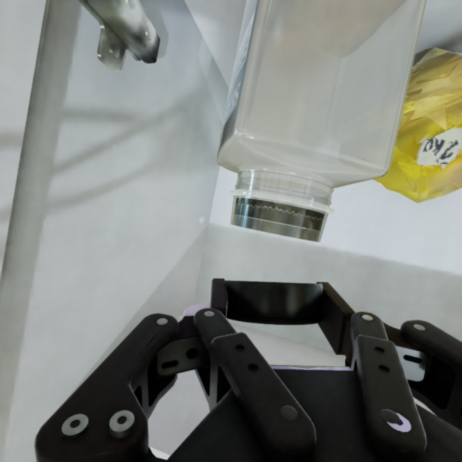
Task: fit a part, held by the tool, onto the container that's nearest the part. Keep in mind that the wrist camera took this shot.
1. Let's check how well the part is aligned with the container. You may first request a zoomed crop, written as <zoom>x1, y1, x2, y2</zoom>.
<zoom>170, 190, 370, 390</zoom>
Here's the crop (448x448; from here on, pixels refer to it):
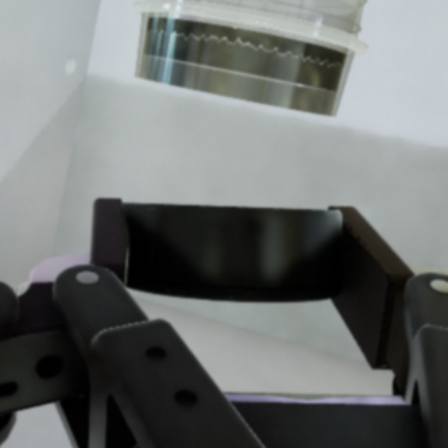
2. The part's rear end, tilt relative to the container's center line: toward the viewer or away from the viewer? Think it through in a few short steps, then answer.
Leading end at (227, 206)
10 mm back along its center line: (226, 247)
If it were straight, that would be at (219, 245)
The difference has a component of 1.8 px toward the viewer
At about 1.0 px/mm, that's 1.8 / 1.0 = 1.8 mm
Its rear end leans asin(1.8 / 10) = 10° that way, so its leading end points away from the viewer
=> toward
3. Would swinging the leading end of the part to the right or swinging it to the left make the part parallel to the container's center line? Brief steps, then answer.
Leading end at (227, 206)
10 mm back along its center line: (226, 247)
If it were straight, that would be at (219, 245)
The difference has a component of 7.6 px to the right
At about 4.08 px/mm, that's 7.6 / 4.08 = 1.9 mm
Its rear end leans asin(1.9 / 10) = 11° that way, so its leading end points to the left
=> right
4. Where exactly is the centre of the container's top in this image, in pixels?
(233, 96)
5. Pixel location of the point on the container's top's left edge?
(134, 76)
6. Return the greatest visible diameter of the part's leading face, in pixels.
223 px
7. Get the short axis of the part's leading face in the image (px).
4 px
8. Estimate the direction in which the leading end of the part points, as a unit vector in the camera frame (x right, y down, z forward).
[0.04, -0.98, 0.17]
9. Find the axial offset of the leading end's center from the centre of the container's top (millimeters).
27.5 mm
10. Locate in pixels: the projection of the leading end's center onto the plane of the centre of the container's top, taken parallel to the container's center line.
(249, 98)
